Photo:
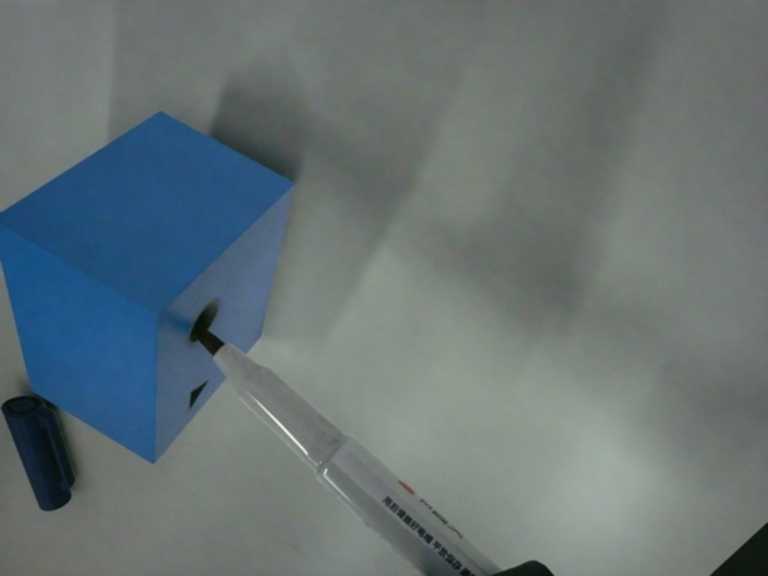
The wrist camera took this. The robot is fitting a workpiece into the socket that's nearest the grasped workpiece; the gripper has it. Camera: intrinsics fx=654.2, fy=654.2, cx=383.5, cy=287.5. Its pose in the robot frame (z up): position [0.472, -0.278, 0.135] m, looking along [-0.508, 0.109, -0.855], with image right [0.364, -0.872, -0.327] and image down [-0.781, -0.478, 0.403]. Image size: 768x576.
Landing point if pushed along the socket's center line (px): (194, 327)
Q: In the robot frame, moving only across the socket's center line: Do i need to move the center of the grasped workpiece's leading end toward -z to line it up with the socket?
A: Yes
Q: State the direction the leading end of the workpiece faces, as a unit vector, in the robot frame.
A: [0.16, 0.98, -0.14]
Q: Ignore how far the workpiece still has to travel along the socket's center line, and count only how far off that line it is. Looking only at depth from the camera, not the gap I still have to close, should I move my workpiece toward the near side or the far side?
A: Toward the far side.
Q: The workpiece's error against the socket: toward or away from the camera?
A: Toward
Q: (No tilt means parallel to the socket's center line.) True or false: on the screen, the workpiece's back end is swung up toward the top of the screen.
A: False
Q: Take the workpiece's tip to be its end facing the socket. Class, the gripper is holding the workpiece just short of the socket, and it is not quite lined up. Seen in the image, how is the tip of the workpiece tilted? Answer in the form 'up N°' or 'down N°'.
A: up 12°
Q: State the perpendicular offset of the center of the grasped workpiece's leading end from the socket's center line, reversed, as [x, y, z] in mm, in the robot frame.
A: [-0.6, 0.0, -3.4]
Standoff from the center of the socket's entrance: 0.02 cm
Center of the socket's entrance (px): (204, 322)
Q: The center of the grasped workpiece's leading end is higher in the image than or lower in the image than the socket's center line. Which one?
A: Lower
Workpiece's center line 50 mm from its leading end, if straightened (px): (423, 459)
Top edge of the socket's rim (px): (216, 302)
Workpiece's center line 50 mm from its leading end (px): (391, 508)
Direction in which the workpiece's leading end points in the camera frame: [-0.75, -0.64, 0.14]
